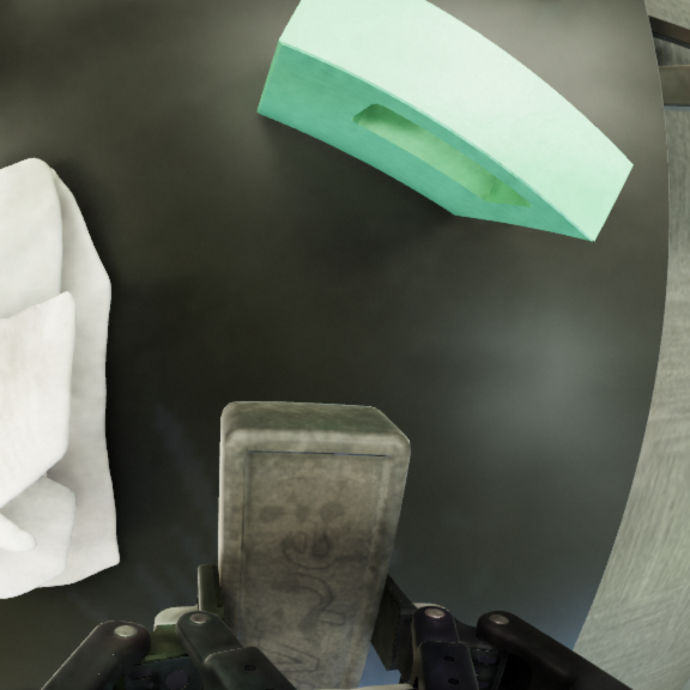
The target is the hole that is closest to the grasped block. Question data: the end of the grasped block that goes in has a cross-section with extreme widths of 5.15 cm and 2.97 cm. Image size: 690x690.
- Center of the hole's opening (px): [440, 156]
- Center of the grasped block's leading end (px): [313, 412]
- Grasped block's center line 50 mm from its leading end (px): [298, 564]
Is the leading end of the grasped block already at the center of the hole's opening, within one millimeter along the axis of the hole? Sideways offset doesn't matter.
No
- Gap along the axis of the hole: 86.0 mm
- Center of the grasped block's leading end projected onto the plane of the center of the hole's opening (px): [459, 141]
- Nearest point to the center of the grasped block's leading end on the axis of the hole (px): [316, 389]
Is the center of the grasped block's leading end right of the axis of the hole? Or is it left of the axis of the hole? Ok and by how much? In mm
Right, 2.5 mm
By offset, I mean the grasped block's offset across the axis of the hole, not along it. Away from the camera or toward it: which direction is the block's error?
Toward the camera.
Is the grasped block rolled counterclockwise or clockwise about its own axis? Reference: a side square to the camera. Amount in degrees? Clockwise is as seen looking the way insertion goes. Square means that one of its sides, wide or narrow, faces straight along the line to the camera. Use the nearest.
Clockwise, 13°
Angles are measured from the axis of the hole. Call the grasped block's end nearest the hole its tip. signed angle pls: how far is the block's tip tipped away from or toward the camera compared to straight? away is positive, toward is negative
+2°
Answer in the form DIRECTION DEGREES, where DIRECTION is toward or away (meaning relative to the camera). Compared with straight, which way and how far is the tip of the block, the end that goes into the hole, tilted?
away 2
